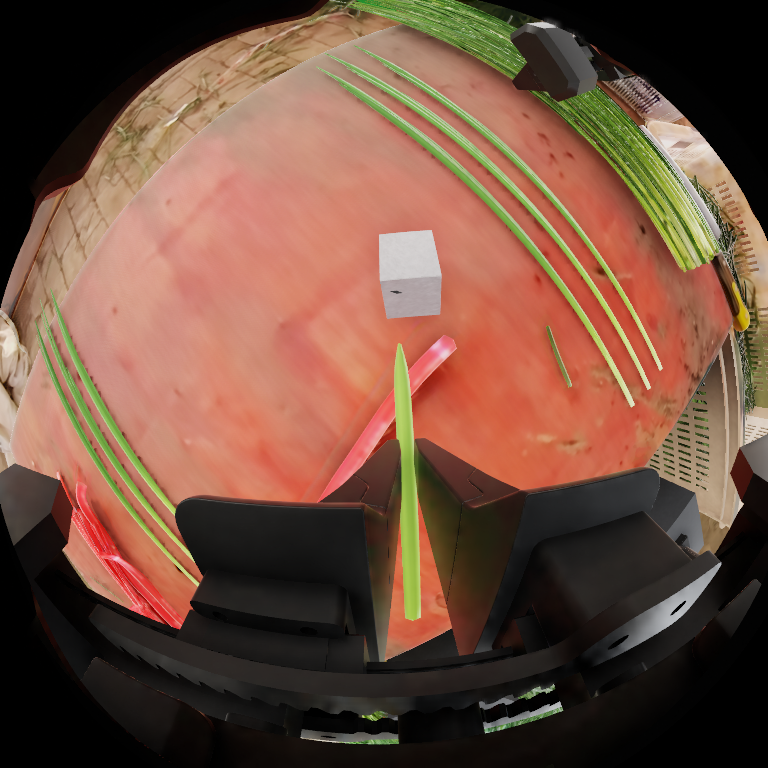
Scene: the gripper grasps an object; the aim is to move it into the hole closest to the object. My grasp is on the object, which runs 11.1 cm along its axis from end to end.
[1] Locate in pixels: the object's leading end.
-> (399, 343)

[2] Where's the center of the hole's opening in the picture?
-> (396, 292)

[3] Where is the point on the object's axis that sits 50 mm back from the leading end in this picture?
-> (406, 455)

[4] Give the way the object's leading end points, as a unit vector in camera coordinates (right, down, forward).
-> [-0.03, -0.89, 0.46]

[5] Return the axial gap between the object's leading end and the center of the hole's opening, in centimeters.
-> 2.92 cm

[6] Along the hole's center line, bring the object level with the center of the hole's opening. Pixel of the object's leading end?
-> (396, 295)

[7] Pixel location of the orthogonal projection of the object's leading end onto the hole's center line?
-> (399, 340)

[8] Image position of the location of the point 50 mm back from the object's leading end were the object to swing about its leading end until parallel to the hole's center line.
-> (405, 455)

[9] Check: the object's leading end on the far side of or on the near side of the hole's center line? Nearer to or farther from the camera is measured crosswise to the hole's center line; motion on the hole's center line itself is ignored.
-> far side

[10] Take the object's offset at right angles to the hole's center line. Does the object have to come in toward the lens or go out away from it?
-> in

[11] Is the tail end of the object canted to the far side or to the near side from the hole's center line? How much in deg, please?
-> 0°
